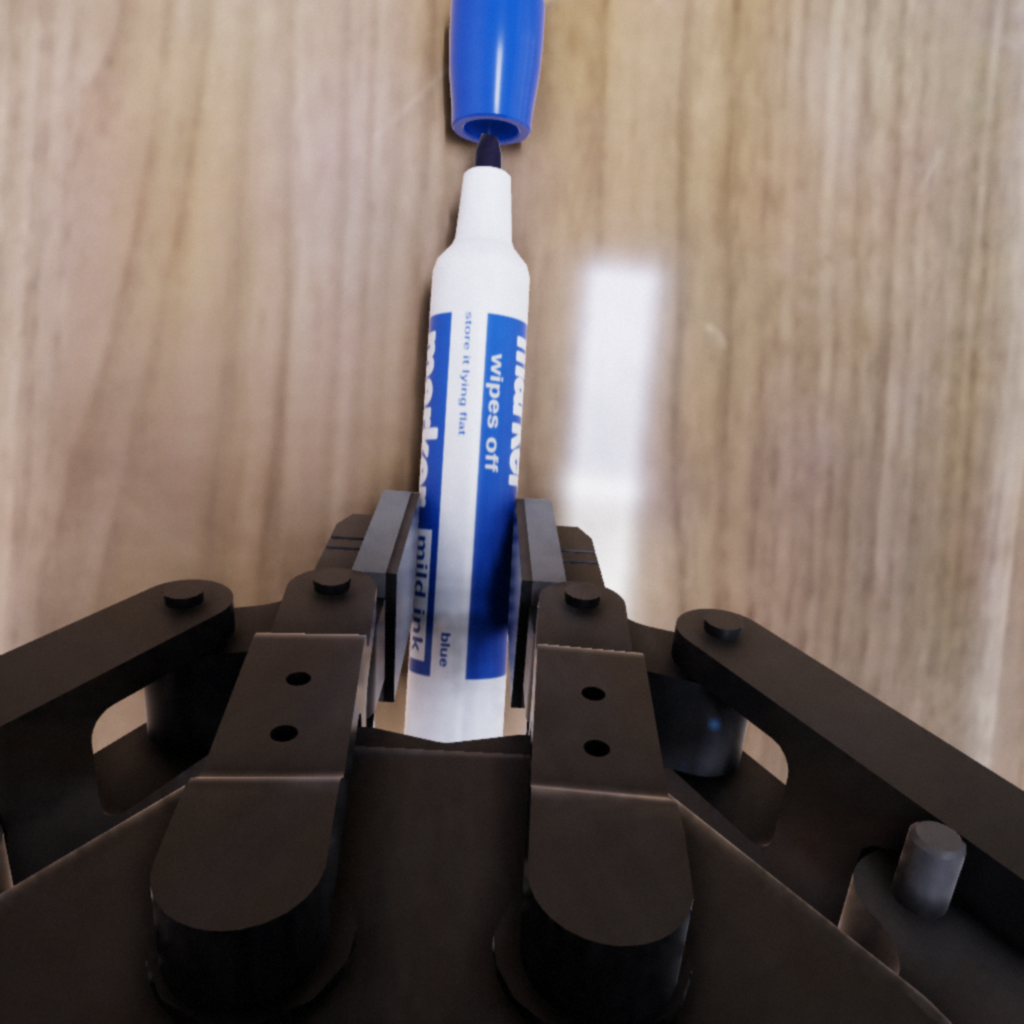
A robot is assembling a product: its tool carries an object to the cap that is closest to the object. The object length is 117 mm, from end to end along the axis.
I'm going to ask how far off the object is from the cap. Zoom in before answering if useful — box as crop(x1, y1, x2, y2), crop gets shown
crop(380, 10, 640, 270)
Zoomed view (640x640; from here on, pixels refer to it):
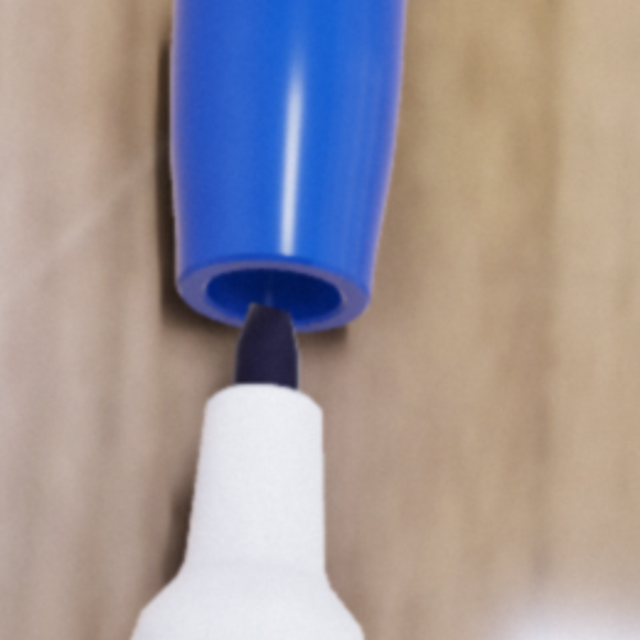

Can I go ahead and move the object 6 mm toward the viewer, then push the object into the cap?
Not yet. That move goes the wrong way. Swing the object's back end 4° away from the viewer, pivoting on its leading end. Shift the object 6 mm away from the viewer. Then guide it straight in.

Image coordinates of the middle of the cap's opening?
(273, 297)

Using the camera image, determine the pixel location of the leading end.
(263, 295)

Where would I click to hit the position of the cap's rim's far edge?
(272, 323)

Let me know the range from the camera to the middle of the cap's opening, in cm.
18.1 cm

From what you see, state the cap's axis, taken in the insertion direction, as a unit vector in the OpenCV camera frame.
[0.06, -1.00, -0.06]

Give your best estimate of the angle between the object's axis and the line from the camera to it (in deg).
66°

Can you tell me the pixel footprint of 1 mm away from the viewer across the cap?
4.9

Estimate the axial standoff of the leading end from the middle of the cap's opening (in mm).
2 mm

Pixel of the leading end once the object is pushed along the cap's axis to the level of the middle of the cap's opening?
(265, 267)

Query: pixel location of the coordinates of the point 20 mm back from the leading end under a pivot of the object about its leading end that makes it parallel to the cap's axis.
(248, 563)
